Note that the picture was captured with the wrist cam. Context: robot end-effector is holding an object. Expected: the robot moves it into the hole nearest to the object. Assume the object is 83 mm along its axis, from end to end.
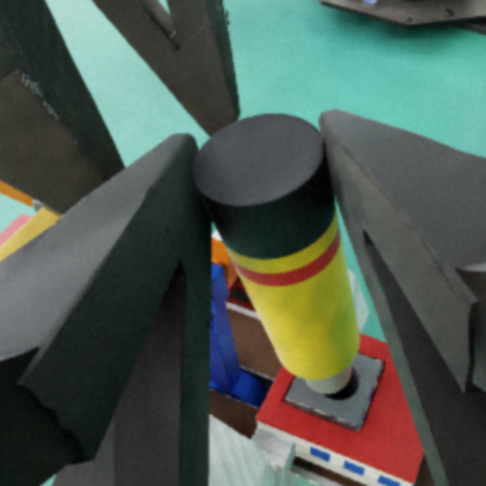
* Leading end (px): [329, 375]
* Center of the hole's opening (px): [337, 380]
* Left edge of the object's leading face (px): [308, 374]
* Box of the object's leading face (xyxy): [308, 356, 350, 395]
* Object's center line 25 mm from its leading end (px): [315, 334]
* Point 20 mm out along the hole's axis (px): [341, 350]
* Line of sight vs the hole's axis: 27 degrees
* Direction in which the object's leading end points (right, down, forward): [0.16, 0.56, 0.82]
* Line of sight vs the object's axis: 26 degrees
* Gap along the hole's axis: 20 mm
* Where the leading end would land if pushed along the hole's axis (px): [326, 403]

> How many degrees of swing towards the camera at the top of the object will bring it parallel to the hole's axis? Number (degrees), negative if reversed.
-3

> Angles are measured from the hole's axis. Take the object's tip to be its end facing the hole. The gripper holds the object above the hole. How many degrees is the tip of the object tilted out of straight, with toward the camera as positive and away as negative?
-3°

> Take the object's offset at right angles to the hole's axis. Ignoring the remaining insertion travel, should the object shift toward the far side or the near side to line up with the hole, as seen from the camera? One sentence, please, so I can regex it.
It should shift toward the far side.

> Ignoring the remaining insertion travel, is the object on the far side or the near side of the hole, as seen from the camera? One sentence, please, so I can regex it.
It is on the near side.

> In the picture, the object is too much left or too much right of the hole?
Too much left

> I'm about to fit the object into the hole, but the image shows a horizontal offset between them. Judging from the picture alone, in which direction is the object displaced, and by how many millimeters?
Left, 3 mm.

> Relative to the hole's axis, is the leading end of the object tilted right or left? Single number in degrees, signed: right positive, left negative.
+10
